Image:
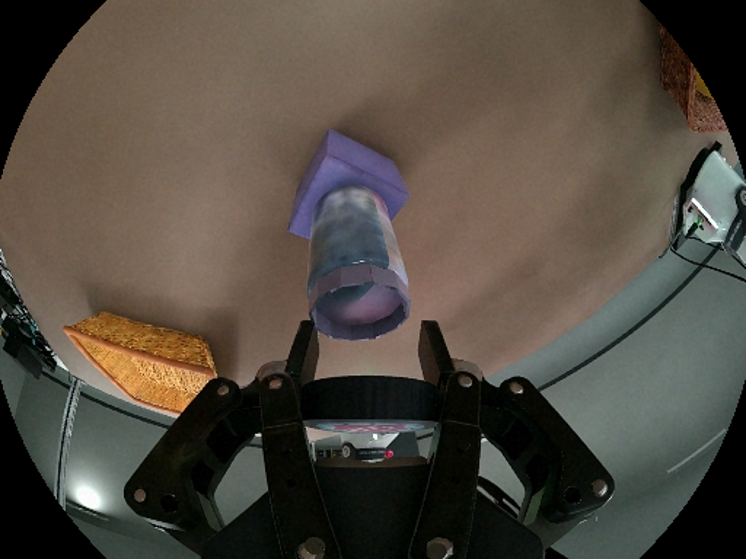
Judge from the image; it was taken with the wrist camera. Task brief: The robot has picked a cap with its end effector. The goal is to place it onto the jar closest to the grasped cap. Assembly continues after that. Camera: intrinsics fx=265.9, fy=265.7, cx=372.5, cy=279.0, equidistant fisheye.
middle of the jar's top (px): x=360, y=316
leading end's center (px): x=370, y=394
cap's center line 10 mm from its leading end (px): x=369, y=419
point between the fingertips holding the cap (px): x=371, y=336
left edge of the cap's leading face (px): x=303, y=391
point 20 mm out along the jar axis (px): x=365, y=356
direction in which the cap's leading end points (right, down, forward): [0.00, -0.79, 0.61]
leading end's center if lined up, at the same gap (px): x=370, y=392
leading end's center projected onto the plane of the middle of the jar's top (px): x=361, y=319

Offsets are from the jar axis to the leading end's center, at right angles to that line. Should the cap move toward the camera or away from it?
toward

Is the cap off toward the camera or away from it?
away

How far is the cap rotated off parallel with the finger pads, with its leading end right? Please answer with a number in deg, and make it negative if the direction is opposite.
1

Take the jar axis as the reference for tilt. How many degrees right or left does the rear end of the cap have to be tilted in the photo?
7° right.

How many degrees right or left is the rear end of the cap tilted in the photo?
7° left.

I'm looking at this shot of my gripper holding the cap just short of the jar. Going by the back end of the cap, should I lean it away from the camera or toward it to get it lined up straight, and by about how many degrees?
Toward the camera, 4°
